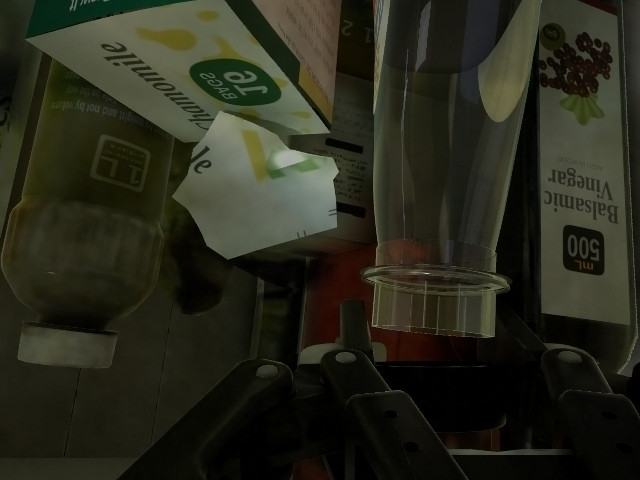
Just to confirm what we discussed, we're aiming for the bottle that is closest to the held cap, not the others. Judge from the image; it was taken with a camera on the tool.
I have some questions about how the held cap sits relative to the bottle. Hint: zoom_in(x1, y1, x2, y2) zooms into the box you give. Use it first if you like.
zoom_in(360, 280, 560, 480)
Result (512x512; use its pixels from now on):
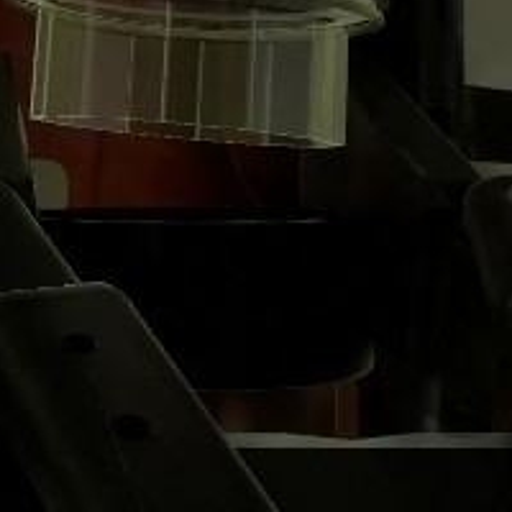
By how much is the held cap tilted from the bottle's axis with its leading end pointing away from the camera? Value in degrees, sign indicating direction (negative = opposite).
-2
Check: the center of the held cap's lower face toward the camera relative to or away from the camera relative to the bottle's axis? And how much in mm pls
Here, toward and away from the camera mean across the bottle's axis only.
Unclear from this view: somewhere between 15.0 mm toward and 8.0 mm away. A closer look or another angle would help.
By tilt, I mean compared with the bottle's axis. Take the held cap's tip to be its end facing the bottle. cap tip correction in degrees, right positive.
5
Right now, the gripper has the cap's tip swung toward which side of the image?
Left
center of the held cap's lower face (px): (180, 212)
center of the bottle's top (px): (180, 131)
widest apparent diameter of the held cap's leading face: 369 px
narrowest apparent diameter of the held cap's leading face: 17 px
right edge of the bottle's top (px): (341, 146)
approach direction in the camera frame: [0.10, -0.97, 0.20]
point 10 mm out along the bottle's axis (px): (175, 222)
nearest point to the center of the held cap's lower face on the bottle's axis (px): (175, 212)
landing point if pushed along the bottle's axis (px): (185, 132)
